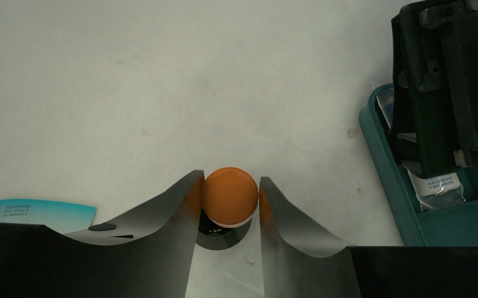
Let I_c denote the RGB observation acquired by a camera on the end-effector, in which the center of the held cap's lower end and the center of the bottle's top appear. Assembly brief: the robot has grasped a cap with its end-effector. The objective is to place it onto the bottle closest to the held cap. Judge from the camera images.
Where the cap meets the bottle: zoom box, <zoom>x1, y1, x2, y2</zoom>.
<zoom>170, 100, 320, 250</zoom>
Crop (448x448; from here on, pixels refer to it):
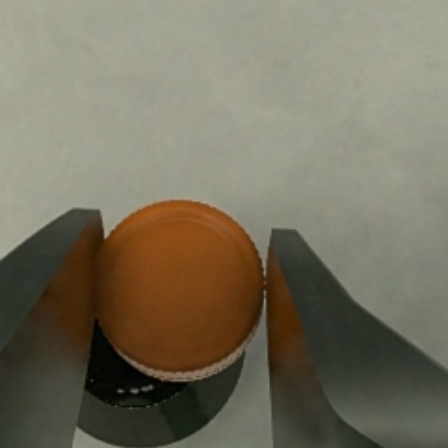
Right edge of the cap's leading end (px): [262, 296]
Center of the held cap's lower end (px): [181, 296]
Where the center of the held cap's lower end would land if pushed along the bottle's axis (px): [181, 298]
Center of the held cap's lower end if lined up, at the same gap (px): [126, 319]
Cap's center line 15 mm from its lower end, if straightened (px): [178, 284]
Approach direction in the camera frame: [0.00, 0.30, 0.95]
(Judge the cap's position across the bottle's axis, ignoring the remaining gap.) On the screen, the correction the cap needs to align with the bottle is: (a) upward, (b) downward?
(b) downward
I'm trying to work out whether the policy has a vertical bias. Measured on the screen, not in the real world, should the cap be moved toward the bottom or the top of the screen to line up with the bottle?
Bottom
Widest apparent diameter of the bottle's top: 137 px
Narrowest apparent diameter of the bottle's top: 132 px
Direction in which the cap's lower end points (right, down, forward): [0.01, 0.30, 0.95]
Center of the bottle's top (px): [128, 321]
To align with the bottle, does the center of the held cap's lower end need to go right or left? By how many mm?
Left, 9.5 mm
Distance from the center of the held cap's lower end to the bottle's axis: 10.4 mm
